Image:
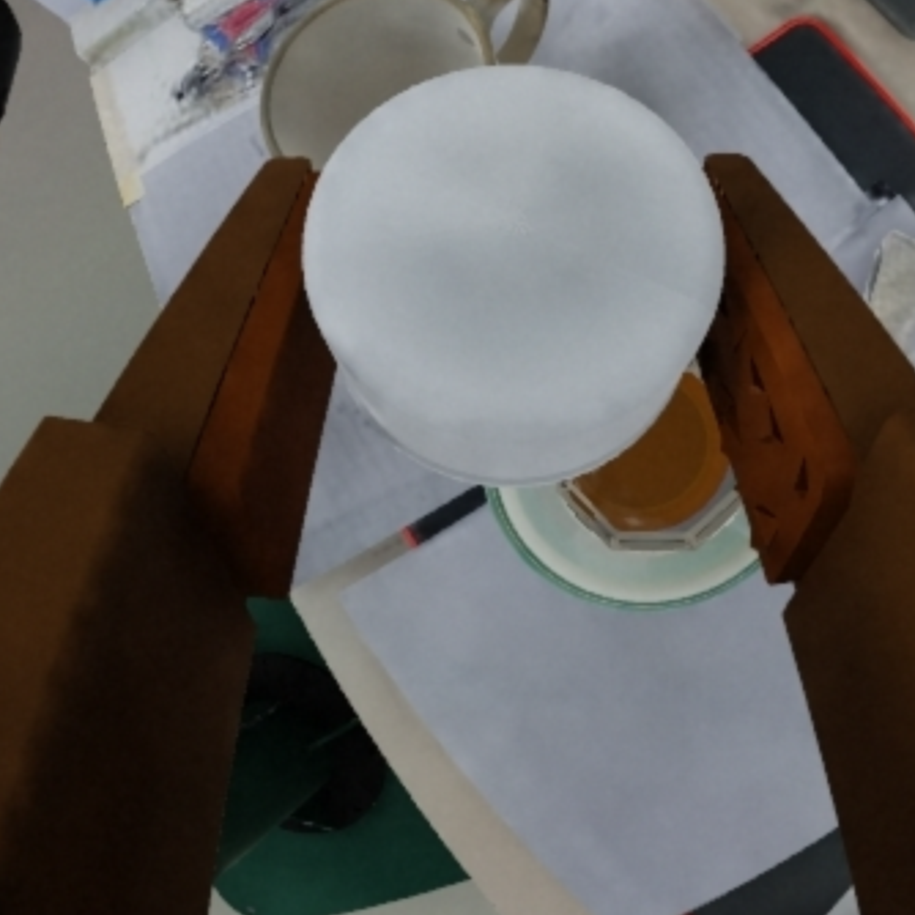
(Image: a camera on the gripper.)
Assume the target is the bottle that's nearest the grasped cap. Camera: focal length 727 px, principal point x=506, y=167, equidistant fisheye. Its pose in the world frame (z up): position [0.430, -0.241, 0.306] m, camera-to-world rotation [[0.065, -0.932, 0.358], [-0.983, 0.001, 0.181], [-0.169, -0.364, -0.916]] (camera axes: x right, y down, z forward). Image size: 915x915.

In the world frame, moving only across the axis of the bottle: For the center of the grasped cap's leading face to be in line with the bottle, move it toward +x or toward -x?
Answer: -x

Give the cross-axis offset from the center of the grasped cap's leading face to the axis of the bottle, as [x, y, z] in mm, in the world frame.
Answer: [-12.0, -13.6, 0.0]

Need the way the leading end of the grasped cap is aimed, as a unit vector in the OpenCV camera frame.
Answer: [-0.01, 0.56, 0.83]

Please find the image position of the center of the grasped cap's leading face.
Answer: x=511, y=312

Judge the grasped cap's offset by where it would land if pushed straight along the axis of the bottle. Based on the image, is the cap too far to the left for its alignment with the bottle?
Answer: Yes

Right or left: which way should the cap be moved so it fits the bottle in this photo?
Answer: right

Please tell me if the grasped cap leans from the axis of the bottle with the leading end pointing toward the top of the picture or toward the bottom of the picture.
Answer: down

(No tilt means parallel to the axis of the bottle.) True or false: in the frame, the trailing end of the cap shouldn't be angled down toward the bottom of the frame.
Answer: False

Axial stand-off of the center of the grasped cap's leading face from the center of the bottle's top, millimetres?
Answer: Unclear from nearly end-on: probably 22 to 33 mm. A side view would settle it.

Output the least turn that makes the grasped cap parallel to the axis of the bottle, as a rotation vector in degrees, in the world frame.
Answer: [-9, -13, 0]

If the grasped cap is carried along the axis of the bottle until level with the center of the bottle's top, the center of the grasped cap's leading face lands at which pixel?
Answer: x=546, y=349

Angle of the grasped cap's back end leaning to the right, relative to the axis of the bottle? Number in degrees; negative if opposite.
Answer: 10

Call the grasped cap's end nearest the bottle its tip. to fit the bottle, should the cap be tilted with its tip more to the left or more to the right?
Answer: right

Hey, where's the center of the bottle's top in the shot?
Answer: x=657, y=453

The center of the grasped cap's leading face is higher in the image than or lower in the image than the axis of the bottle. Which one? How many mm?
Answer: 13 mm higher

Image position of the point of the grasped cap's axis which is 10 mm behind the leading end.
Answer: x=513, y=260

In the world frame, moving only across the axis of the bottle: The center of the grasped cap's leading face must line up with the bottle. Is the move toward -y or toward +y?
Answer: -y
